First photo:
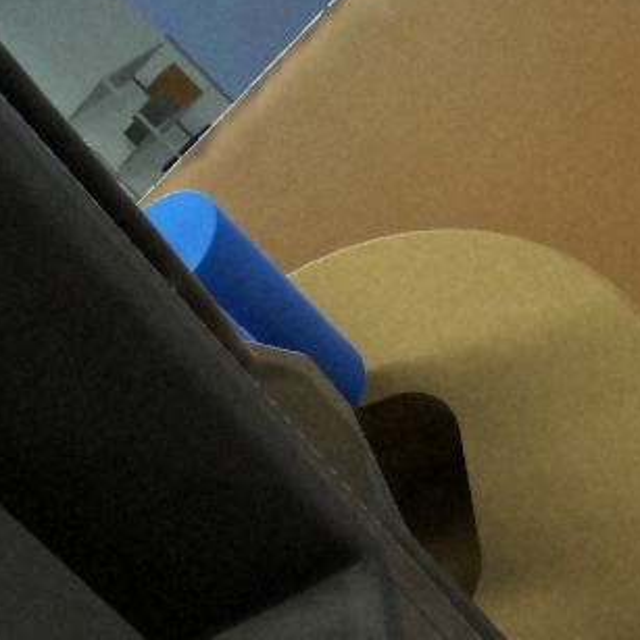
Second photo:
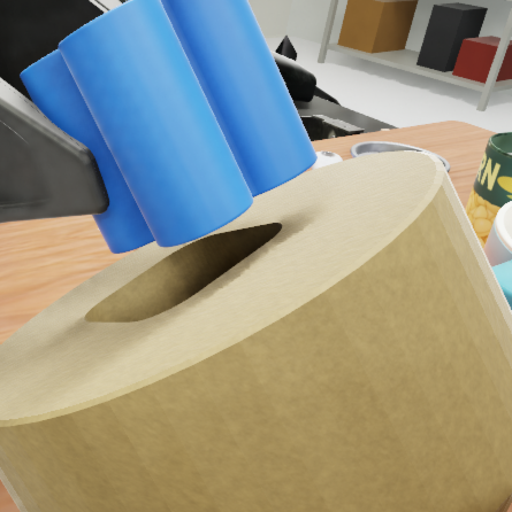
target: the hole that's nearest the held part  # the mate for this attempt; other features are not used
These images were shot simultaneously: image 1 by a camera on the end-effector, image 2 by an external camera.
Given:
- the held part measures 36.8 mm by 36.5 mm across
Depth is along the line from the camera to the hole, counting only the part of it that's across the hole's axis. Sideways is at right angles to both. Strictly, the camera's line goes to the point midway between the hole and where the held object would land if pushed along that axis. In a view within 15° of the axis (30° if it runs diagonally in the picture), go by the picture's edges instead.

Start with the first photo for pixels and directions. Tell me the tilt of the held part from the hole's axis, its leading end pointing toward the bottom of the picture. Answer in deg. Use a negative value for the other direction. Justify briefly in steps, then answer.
Leading end at [267, 460]
10 mm back along its center line: [229, 429]
If it were straight, that would be at [230, 431]
The difference has a component of 1.7 px toward the top of the picture
At about 6.93 px/mm, that's 1.7 / 6.93 = 0.2 mm
Its back end leans asin(0.2 / 10) = 1° that way, so its leading end points toward the bottom of the picture
Answer: 1
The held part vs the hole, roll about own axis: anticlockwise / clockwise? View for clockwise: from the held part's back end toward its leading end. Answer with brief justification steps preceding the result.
Across its leading end, its midline runs from [168, 499] to [372, 418]
Matched to the hole, that would run from [168, 496] to [373, 421]
So it's rolled about 2° anticlockwise
Answer: anticlockwise
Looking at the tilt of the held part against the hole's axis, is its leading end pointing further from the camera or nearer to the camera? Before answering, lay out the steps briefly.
If it were straight, the held part would be seen about 42° from end-on
It's seen about 44° from end-on
Its back end leans 44 - 42 = 2° further from the camera, so its leading end points nearer to the camera
Answer: nearer
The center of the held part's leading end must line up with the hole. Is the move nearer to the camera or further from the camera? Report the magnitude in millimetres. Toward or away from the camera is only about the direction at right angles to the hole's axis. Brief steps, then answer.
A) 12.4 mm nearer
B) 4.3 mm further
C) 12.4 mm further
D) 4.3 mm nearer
The first photo: leading end at [267, 460], hole at [352, 525]
The second photo: leading end at [209, 206], hole at [177, 273]
Let g be the gap along the axis, d the offset away from the first photo's camera, and s the offset downward in the first photo
s ≈ 0.3 mm
In the first photo it looks 15.7 mm out along the axis: 0.61 g + 0.79 d = 15.7
In the second photo it looks 8.7 mm out along the axis: 0.98 g - 0.07 d + 0.21 s = 8.7
Solving: g = 9.7 mm, d = 12.4 mm
Answer: A
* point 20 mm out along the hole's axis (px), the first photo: [281, 469]
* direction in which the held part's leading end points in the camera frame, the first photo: [0.57, 0.58, 0.58]
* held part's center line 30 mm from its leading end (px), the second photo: [141, 67]
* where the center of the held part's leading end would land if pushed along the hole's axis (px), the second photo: [232, 249]
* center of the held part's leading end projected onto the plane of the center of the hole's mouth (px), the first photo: [300, 486]
